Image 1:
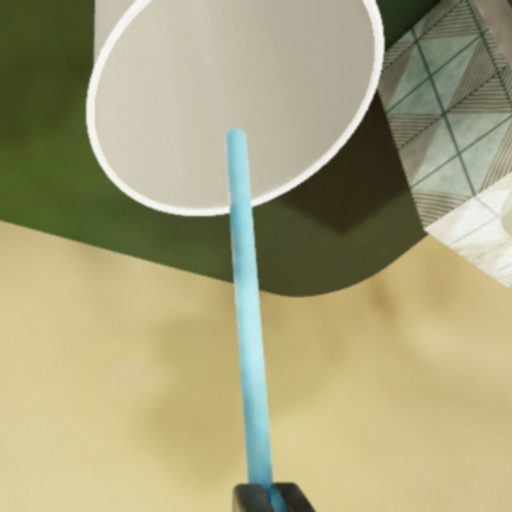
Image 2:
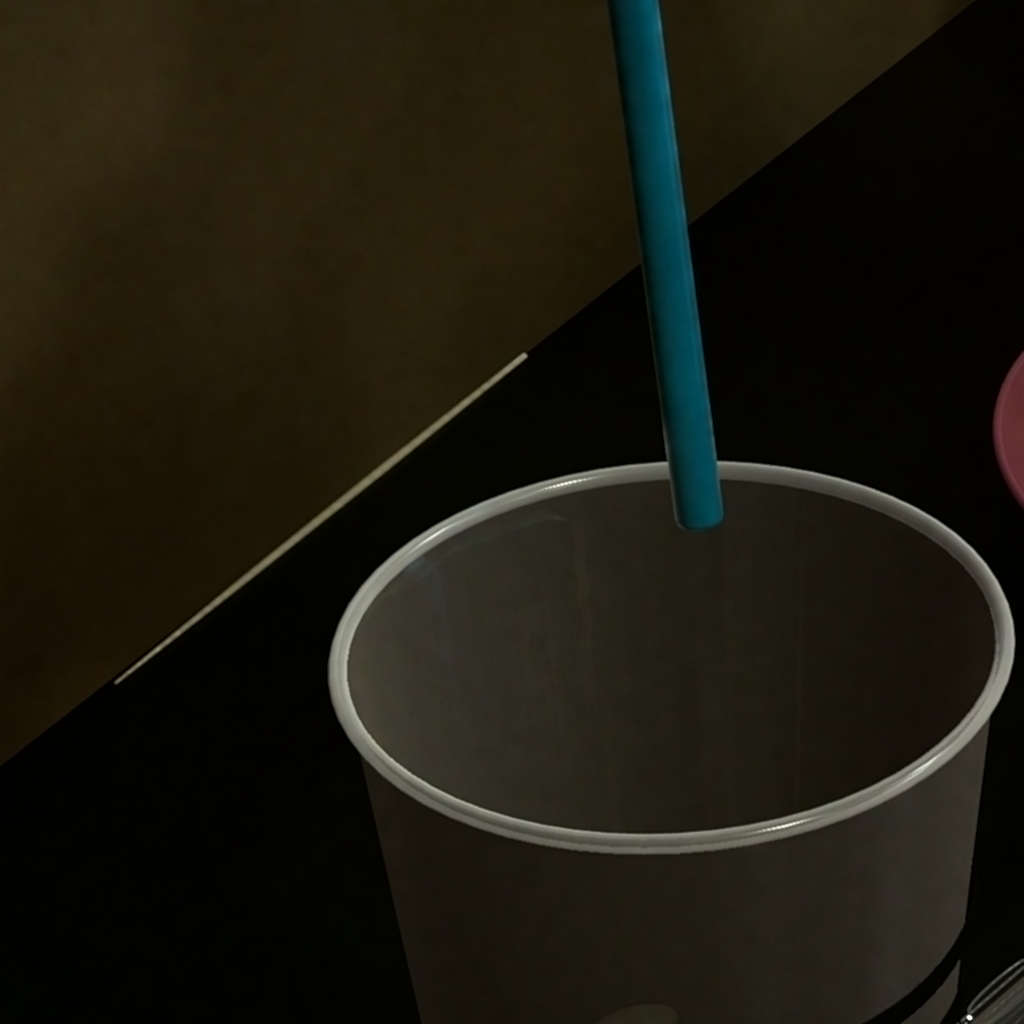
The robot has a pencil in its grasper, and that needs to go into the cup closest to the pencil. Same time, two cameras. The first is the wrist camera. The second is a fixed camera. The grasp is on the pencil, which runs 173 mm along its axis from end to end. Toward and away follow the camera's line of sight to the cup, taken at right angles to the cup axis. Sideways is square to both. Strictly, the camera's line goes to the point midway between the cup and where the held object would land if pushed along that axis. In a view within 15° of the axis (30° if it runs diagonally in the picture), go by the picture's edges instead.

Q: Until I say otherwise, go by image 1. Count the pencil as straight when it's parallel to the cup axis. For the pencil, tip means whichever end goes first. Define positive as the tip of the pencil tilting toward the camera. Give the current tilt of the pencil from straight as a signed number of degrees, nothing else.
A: 2.1
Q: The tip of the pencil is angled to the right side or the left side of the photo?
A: It is angled to the right side.
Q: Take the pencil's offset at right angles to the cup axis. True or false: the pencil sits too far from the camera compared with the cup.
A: False
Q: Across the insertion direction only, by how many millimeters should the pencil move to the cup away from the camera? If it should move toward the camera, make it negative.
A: +5.6 mm
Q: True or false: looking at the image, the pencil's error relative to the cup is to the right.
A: False
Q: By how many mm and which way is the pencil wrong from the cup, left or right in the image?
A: 0.7 mm left
